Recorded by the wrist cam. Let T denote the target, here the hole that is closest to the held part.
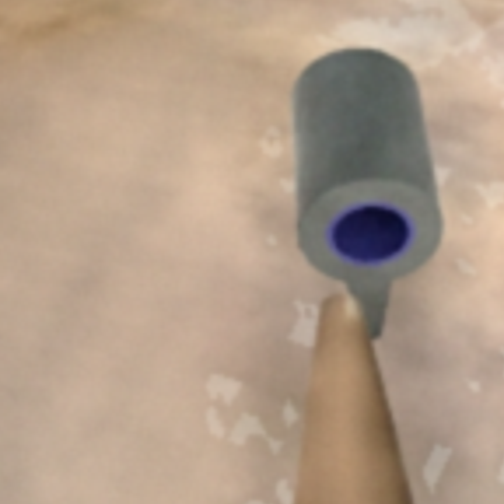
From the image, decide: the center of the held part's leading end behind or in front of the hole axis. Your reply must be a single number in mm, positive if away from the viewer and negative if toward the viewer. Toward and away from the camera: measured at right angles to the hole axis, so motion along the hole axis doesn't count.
-3.1
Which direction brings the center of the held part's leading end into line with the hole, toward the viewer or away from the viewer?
away
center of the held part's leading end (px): (340, 302)
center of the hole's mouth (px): (370, 234)
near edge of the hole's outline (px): (368, 206)
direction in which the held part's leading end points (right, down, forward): [-0.03, -0.72, 0.69]
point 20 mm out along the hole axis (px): (381, 326)
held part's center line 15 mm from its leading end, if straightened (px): (346, 380)
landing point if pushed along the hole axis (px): (334, 223)
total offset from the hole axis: 6.6 mm
